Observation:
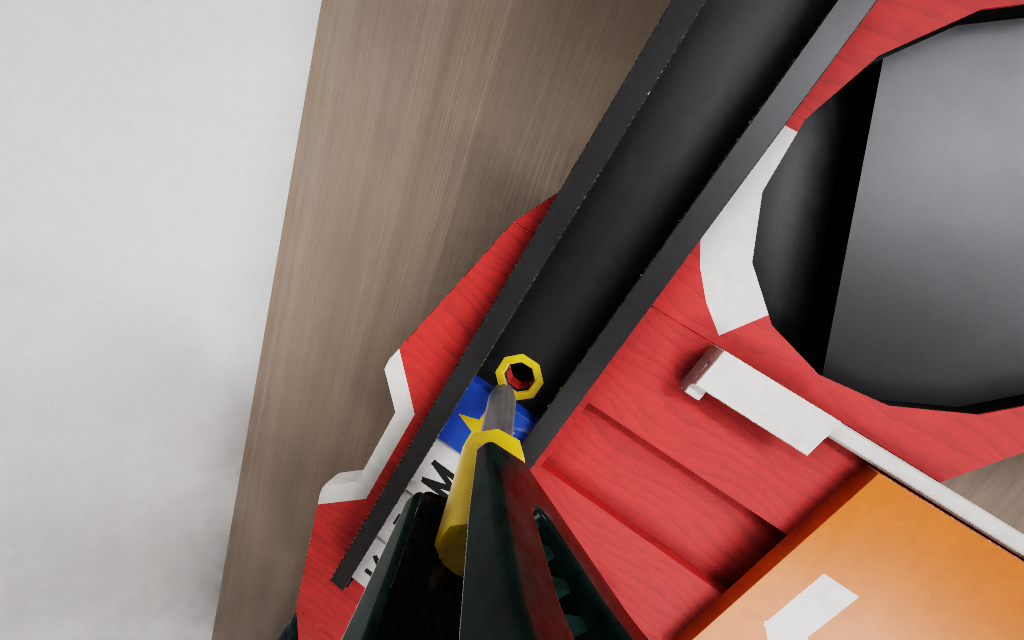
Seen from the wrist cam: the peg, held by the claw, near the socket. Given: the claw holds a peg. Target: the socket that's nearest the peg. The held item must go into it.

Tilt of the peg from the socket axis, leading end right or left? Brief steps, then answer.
Leading end at [503, 392]
20 mm back along its center line: [497, 429]
If it were straight, that would be at [486, 417]
The difference has a component of 10.0 px right
At about 3.21 px/mm, that's 10.0 / 3.21 = 3.1 mm
Its rear end leans asin(3.1 / 20) = 9° that way, so its leading end points left
Final answer: left
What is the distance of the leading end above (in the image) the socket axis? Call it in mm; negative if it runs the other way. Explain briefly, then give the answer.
Leading end at [503, 392], socket at [519, 377]
Gap along the axis ≈ 10.0 mm
Pushed straight in, it lands at [509, 383]
Its miss has a component of 6.3 px toward the bottom of the picture
Scale that way ≈ 2.44 px/mm
Offset = 6.3 / 2.44 = 2.6 mm
Final answer: -2.6
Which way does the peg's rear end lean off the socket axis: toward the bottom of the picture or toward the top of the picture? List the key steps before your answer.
Leading end at [503, 392]
20 mm back along its center line: [497, 429]
If it were straight, that would be at [486, 417]
The difference has a component of 11.5 px toward the bottom of the picture
At about 3.11 px/mm, that's 11.5 / 3.11 = 3.7 mm
Its rear end leans asin(3.7 / 20) = 11° that way, so its leading end points toward the top of the picture
Final answer: down
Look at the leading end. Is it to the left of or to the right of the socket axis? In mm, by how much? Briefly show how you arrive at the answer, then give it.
Leading end at [503, 392], socket at [519, 377]
Gap along the axis ≈ 10.0 mm
Pushed straight in, it lands at [509, 383]
Its miss has a component of 9.6 px left
Scale that way ≈ 2.49 px/mm
Offset = 9.6 / 2.49 = 3.9 mm
Final answer: left, 3.9 mm
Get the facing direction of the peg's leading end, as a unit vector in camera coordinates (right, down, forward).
[0.06, -0.33, 0.94]
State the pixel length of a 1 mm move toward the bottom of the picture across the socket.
2.5
